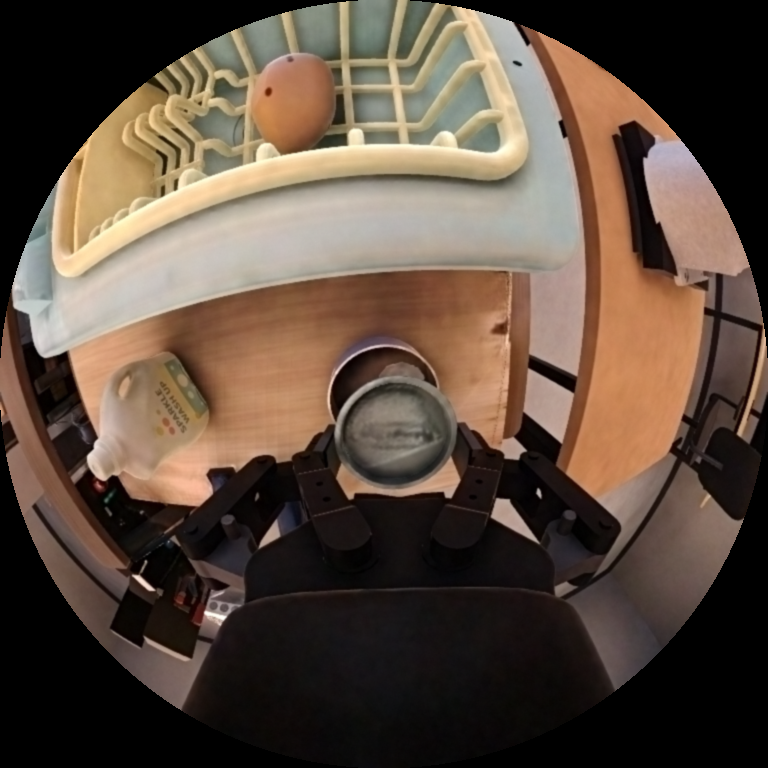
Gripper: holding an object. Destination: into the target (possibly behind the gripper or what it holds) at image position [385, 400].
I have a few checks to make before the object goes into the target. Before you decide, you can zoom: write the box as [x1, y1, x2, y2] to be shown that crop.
[290, 300, 560, 570]
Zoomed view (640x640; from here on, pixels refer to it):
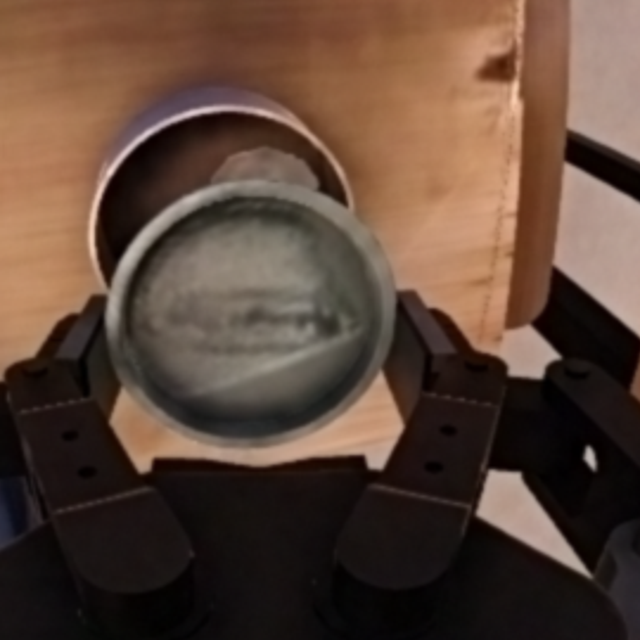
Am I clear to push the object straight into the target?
No. Swing the object's tail end 8° away from the viewer, pivoting on its leading end. Shift the object 0.8 mm to the left and 17.0 mm toward the viewer. Then slide it straight in.
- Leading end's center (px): [250, 313]
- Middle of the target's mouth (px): [225, 239]
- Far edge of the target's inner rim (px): [256, 342]
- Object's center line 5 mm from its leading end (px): [253, 321]
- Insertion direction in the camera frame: [-0.11, -0.34, 0.93]
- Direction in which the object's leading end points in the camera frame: [-0.08, -0.22, 0.97]
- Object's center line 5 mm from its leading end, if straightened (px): [254, 324]
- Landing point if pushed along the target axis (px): [246, 299]
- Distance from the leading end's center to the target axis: 17.1 mm
